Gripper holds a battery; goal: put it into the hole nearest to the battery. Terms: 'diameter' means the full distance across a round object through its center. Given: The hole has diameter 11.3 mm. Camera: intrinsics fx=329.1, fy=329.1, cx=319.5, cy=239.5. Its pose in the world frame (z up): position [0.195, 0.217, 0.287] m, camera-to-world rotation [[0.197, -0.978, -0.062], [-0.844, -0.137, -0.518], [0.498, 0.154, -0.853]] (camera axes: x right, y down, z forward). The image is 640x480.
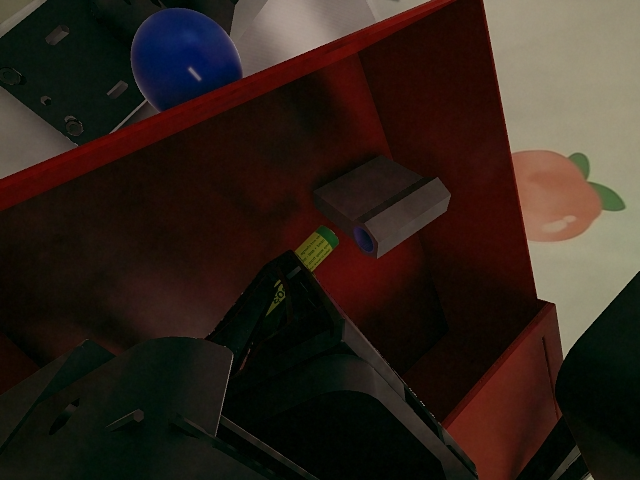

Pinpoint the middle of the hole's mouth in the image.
(363, 239)
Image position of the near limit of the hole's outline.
(369, 236)
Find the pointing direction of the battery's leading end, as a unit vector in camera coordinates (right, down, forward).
[0.68, -0.69, 0.22]
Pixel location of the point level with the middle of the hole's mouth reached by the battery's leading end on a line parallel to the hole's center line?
(350, 220)
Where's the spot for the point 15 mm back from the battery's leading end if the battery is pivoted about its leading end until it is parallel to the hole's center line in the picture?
(301, 250)
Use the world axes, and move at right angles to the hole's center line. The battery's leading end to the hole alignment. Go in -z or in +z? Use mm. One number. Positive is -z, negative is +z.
-4.3
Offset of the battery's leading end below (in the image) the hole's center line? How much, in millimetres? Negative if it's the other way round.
-9.4
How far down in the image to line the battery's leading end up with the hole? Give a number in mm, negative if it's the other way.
9.4
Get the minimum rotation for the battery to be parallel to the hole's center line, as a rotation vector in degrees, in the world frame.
[2, 2, -16]
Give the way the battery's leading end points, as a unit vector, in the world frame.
[0.80, -0.60, 0.04]
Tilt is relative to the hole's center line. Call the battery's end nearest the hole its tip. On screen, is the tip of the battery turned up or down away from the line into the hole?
up
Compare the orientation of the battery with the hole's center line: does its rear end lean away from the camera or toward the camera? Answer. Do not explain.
away
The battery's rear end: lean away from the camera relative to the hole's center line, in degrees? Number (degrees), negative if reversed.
9
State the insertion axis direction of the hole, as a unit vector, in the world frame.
[0.61, -0.80, 0.00]
